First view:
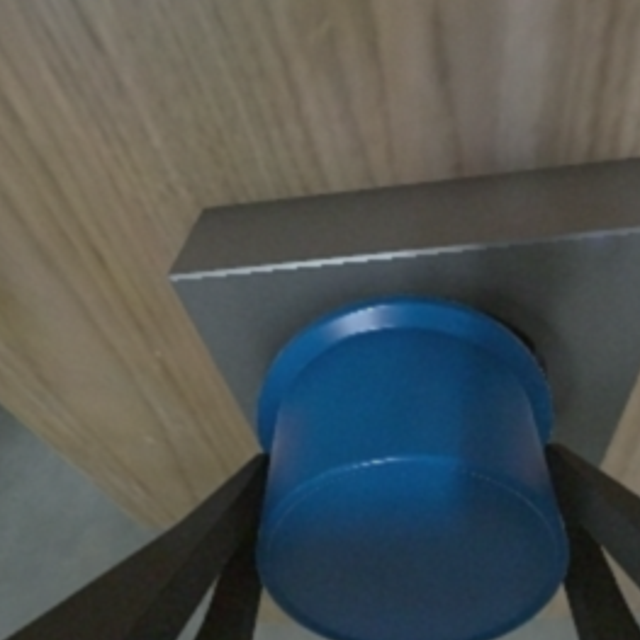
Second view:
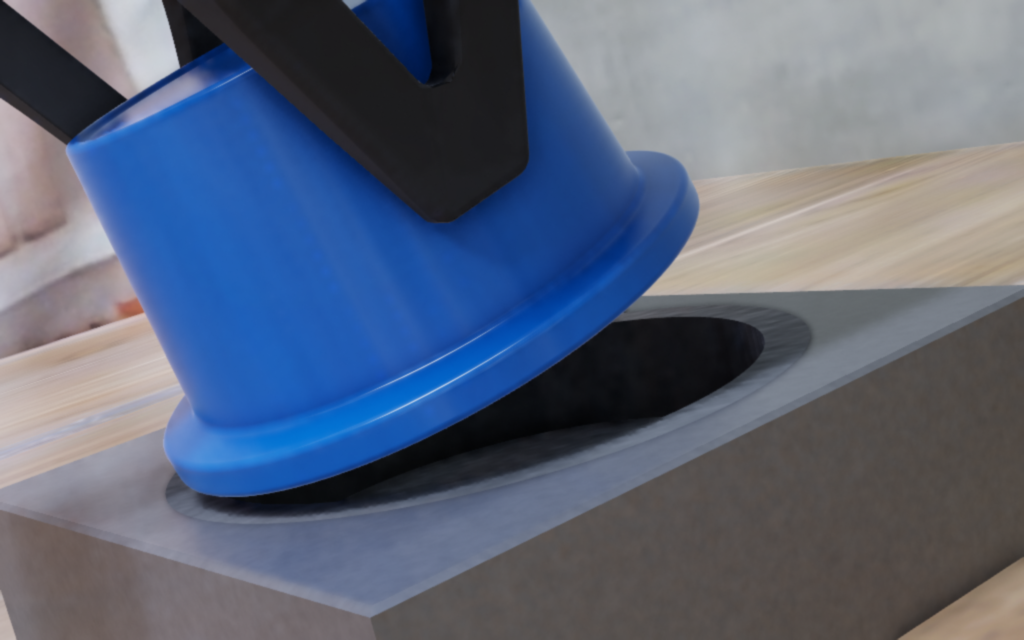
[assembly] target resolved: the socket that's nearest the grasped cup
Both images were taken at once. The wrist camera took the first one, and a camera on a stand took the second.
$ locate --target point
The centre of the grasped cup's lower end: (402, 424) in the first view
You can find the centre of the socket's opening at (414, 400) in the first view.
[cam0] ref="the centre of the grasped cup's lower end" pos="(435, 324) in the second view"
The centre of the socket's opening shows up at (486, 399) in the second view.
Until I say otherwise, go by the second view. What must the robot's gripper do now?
Swing the grasped cup's back end 14 degrees right and 8 degrees to the far side, pivoting on its leading end. Shift the grasped cup 4.3 mm right and 7.2 mm to the far side. Then slide it straight in.

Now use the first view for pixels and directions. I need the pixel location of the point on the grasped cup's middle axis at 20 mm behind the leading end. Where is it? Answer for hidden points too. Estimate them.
(405, 476)

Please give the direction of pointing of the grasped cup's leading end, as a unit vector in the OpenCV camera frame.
[0.02, -0.48, 0.88]

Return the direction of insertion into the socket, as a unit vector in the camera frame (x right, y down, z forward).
[0.01, -0.70, 0.71]

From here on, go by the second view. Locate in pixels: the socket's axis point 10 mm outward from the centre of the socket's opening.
(469, 334)

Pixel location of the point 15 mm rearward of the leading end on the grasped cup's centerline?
(385, 233)

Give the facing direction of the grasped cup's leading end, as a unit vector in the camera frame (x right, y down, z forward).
[0.45, 0.84, 0.30]

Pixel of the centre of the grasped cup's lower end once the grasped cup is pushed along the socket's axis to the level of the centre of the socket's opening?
(460, 417)

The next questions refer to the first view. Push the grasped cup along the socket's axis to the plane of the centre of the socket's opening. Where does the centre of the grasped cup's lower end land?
(400, 386)

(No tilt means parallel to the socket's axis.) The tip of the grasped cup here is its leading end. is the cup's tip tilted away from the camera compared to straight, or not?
yes

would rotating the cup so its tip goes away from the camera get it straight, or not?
no

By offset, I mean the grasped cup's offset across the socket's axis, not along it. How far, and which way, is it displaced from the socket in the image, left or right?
4.0 mm left
